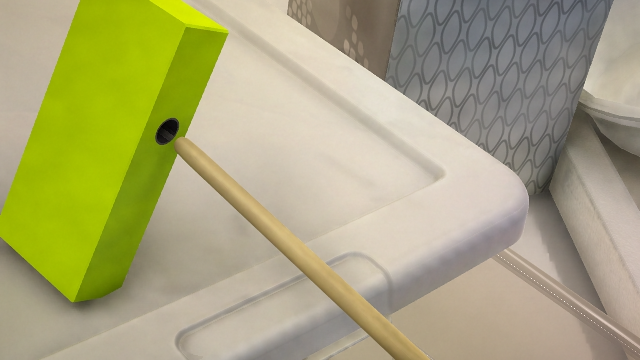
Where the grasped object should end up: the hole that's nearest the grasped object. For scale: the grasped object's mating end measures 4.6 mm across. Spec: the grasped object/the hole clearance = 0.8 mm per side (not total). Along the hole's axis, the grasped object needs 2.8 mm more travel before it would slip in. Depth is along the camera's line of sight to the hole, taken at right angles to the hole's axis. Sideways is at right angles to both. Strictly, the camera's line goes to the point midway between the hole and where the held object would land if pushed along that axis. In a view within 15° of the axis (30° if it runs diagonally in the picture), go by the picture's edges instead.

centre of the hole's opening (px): (167,131)
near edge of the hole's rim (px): (160,126)
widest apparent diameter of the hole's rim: 27 px
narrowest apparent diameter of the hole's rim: 16 px
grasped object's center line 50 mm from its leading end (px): (325,279)
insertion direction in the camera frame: [-0.73, -0.50, 0.47]
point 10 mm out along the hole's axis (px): (196,152)
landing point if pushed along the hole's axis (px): (171,136)
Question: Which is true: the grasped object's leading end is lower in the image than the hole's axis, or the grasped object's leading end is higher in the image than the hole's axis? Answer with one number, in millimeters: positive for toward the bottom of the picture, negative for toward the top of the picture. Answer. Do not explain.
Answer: 0
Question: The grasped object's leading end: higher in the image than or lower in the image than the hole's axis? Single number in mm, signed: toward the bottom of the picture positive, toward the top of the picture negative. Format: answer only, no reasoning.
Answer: 0
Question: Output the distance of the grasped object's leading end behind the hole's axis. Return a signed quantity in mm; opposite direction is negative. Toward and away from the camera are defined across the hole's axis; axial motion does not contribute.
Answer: 2
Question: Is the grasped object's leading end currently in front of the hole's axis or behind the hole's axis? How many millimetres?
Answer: behind, 2 mm
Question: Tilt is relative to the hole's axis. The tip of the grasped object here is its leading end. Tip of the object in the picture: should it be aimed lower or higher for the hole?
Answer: lower
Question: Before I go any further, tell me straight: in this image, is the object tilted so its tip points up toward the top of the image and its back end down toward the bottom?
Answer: Yes
